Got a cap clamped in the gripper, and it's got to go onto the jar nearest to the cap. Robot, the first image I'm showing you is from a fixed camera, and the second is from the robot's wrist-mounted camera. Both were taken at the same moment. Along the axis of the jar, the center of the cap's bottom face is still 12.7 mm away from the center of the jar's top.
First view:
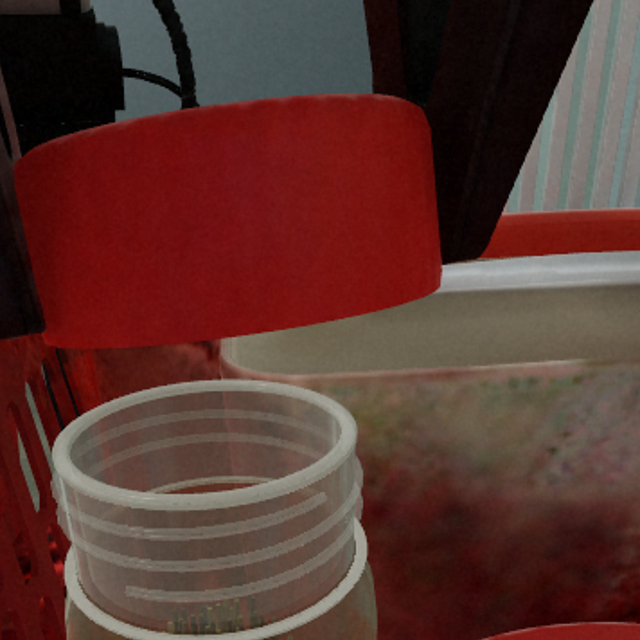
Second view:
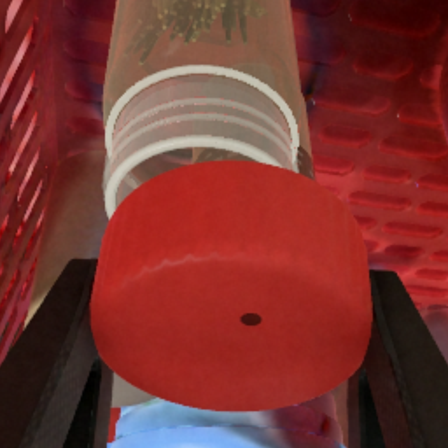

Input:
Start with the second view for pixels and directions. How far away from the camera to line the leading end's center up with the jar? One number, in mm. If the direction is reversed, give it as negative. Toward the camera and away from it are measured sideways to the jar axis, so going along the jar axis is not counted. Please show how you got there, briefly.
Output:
The second view: leading end at (233, 264), jar at (201, 212)
The first view: leading end at (241, 307), jar at (205, 426)
Let g be the gap along the axis, d the offset away from the second view's camera, and s the offset to the right in the second view
s ≈ 5.4 mm
In the second view it looks 8.4 mm out along the axis: 0.77 g + 0.64 d - 0.02 s = 8.4
In the first view it looks 12.7 mm out along the axis: 0.92 g - 0.38 d + 0.04 s = 12.7
Solving: g = 12.7 mm, d = -2.0 mm
Answer: 2.0
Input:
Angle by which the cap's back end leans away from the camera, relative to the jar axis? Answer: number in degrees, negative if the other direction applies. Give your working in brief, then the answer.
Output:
Leading end at (233, 264)
10 mm back along its center line: (231, 312)
If it were straight, that would be at (234, 317)
The difference has a component of 4.2 px toward the camera
At about 3.18 px/mm, that's 4.2 / 3.18 = 1.3 mm
Its back end leans asin(1.3 / 10) = 7° that way, so its leading end points away from the camera
Answer: -7
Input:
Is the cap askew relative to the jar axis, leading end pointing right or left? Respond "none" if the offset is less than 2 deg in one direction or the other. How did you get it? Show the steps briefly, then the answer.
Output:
Leading end at (233, 264)
10 mm back along its center line: (231, 312)
If it were straight, that would be at (234, 317)
The difference has a component of 3.6 px left
At about 6.45 px/mm, that's 3.6 / 6.45 = 0.6 mm
Its back end leans asin(0.6 / 10) = 3° that way, so its leading end points right
Answer: right
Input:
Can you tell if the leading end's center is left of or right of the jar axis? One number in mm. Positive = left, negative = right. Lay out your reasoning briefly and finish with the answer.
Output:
Leading end at (233, 264), jar at (201, 212)
Gap along the axis ≈ 12.7 mm
Pushed straight on, it lands at (231, 205)
Its miss has a component of 30.2 px right
Scale that way ≈ 5.62 px/mm
Offset = 30.2 / 5.62 = 5.4 mm
Answer: -5.4
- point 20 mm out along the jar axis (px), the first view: (188, 244)
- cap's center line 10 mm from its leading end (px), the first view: (228, 210)
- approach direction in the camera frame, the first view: [0.05, 0.89, 0.44]
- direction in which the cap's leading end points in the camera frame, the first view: [0.13, 0.93, 0.34]
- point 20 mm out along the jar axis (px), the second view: (200, 308)
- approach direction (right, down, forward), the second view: [-0.01, -0.85, 0.52]
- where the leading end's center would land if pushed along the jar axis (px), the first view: (248, 415)
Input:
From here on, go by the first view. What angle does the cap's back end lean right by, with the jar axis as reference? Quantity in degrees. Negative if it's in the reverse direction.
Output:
-4
